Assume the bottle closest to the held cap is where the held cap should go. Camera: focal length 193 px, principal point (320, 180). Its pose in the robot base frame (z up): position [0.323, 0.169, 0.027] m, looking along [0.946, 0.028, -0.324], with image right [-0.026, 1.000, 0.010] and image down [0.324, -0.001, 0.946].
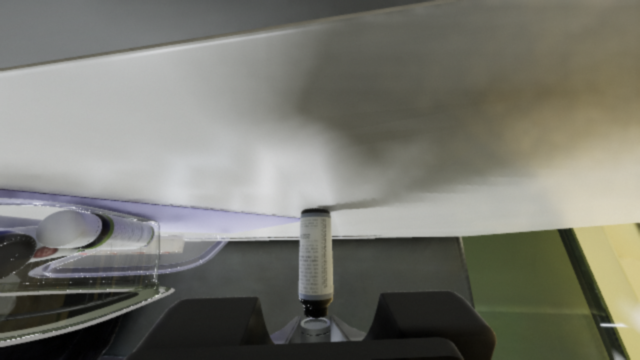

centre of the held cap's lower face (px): (315, 322)
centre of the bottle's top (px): (316, 313)
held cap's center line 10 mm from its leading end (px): (315, 340)
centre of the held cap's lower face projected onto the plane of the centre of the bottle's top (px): (315, 310)

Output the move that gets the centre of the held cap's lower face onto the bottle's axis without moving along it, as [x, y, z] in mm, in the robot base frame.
[-6.3, 0.4, 0.0]

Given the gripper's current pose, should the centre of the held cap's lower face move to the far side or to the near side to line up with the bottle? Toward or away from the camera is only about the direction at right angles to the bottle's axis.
near side

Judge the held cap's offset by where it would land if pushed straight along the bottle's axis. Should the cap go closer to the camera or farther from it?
Closer

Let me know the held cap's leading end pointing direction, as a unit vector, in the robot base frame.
[-0.01, -0.01, -1.00]

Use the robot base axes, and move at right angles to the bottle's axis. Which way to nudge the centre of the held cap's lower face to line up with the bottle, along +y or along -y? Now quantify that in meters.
0.000 m
